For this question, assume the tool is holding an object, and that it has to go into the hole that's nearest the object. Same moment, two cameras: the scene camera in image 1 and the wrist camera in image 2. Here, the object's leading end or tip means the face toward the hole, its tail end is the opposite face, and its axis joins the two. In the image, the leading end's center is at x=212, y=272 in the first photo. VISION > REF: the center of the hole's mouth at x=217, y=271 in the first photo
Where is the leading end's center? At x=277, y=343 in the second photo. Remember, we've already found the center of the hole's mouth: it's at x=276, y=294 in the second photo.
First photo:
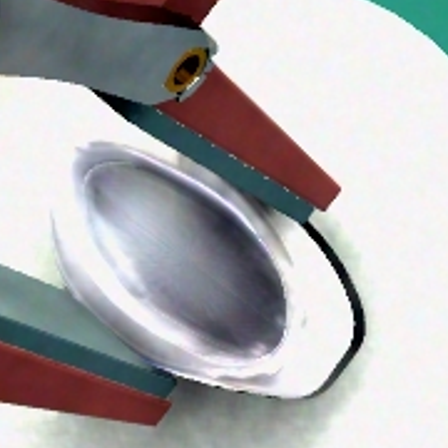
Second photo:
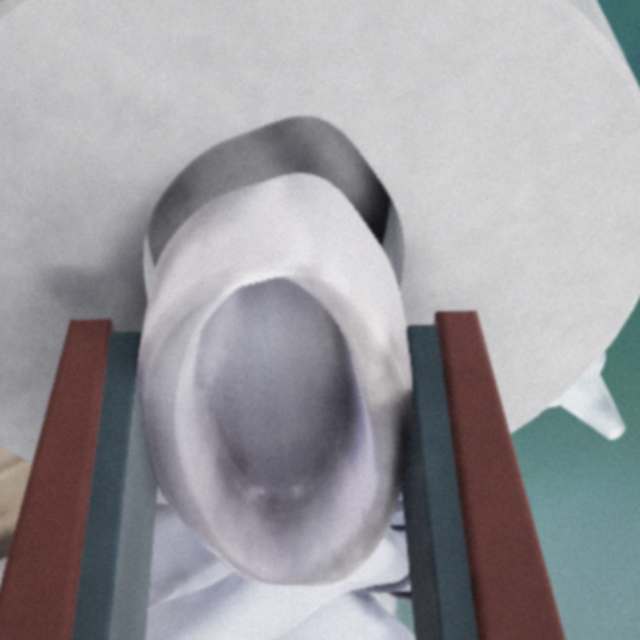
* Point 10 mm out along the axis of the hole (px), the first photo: x=195, y=254
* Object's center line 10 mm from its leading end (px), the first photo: x=184, y=258
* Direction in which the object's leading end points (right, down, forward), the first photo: [0.39, 0.16, 0.90]
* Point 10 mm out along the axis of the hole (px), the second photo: x=283, y=359
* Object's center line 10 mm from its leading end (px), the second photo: x=277, y=409
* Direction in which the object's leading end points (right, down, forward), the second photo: [-0.01, -0.75, 0.66]
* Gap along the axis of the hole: 5.7 mm
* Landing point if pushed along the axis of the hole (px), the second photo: x=273, y=307
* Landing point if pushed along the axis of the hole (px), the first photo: x=225, y=282
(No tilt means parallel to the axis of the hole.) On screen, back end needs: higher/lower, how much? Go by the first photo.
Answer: Higher, 2°
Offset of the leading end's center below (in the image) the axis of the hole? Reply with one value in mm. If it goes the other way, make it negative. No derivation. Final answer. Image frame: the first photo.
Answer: 1.7
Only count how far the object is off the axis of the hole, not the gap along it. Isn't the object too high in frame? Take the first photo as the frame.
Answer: No
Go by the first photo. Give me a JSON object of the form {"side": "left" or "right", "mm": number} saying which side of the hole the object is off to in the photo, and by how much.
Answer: {"side": "right", "mm": 1.2}
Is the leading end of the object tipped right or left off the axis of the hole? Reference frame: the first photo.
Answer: Right
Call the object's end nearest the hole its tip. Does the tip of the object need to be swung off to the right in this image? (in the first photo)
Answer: No.
